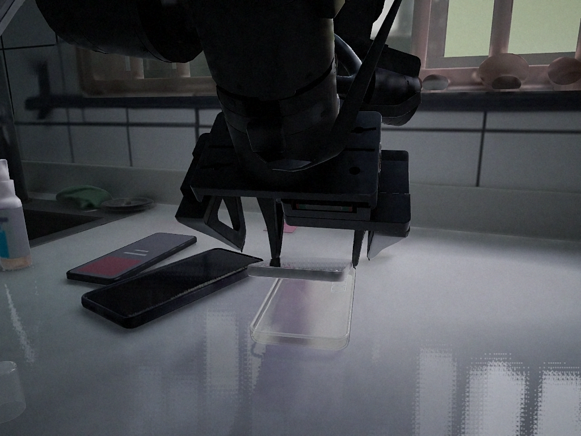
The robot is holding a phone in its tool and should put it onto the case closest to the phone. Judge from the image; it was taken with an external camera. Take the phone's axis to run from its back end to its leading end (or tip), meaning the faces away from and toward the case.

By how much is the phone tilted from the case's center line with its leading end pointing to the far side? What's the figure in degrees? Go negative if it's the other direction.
-16
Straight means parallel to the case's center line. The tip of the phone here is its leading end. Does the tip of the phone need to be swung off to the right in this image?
Yes.
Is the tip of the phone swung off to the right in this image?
No.
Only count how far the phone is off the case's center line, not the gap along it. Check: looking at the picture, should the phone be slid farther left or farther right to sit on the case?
Farther right
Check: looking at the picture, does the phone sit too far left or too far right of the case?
Too far left
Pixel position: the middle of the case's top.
(310, 292)
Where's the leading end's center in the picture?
(307, 271)
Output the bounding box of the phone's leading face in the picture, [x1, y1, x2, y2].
[244, 263, 352, 284]
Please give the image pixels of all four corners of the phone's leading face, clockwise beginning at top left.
(244, 277), (285, 263), (352, 268), (342, 284)
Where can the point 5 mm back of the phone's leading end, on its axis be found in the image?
(308, 266)
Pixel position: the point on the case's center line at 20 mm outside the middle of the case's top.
(310, 270)
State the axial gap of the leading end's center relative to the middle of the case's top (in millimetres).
20.4
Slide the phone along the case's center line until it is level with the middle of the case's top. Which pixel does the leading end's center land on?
(307, 293)
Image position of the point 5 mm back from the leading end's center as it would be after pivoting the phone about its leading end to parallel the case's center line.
(307, 266)
